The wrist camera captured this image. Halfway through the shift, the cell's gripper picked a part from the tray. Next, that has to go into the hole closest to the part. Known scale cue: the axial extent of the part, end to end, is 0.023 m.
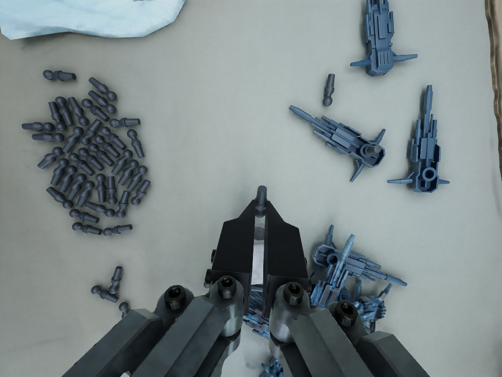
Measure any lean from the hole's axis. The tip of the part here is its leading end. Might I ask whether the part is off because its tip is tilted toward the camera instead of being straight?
No
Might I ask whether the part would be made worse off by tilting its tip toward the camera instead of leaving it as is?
No
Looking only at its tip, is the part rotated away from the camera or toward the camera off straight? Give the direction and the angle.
Away from the camera, 20°
